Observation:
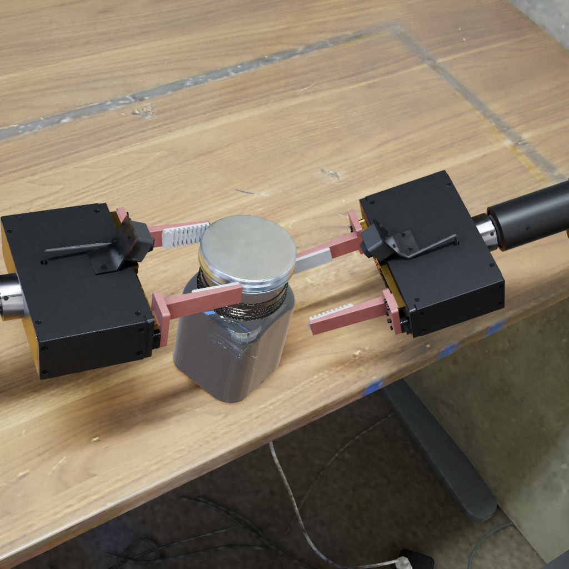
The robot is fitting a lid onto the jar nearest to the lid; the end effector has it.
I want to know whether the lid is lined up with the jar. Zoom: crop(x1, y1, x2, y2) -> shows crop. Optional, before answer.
crop(170, 210, 320, 360)
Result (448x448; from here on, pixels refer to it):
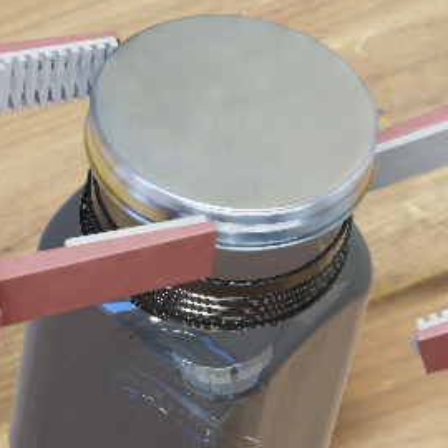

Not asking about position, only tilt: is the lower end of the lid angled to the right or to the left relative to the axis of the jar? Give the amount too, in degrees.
right, 2.0°

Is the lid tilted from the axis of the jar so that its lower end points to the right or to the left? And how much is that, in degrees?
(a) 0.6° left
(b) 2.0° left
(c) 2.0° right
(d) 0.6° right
c

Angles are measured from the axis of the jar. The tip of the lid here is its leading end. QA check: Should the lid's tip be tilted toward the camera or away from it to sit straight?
The tip should be tilted 3.3° away from the camera.
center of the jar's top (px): (223, 182)
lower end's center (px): (227, 149)
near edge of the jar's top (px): (203, 280)
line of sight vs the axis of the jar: 42.7°
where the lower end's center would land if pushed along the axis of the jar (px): (220, 181)
